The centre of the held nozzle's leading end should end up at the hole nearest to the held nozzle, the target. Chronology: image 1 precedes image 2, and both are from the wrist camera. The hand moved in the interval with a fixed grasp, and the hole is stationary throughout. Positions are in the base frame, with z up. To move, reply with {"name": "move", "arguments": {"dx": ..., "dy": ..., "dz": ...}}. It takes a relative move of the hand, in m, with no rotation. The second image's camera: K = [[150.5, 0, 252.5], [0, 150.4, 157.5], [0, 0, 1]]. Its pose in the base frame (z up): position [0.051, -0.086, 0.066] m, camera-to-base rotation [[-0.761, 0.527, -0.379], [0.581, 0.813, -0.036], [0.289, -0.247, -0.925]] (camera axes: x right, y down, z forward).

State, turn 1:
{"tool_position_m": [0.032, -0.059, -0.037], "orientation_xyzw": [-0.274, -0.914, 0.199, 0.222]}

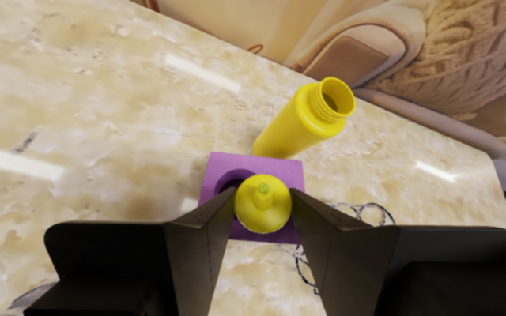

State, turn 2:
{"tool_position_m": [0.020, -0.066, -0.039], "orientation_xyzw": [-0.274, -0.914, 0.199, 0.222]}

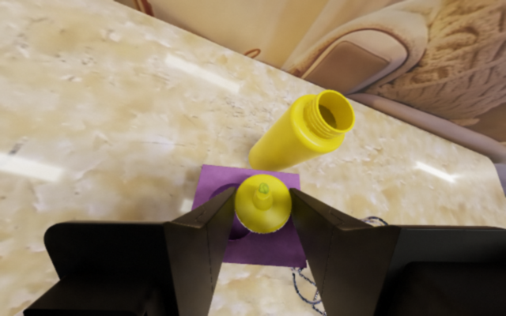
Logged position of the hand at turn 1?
[0.032, -0.059, -0.037]

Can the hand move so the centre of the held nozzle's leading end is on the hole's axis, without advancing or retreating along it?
{"name": "move", "arguments": {"dx": 0.018, "dy": -0.012, "dz": -0.004}}

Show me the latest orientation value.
[-0.274, -0.914, 0.199, 0.222]
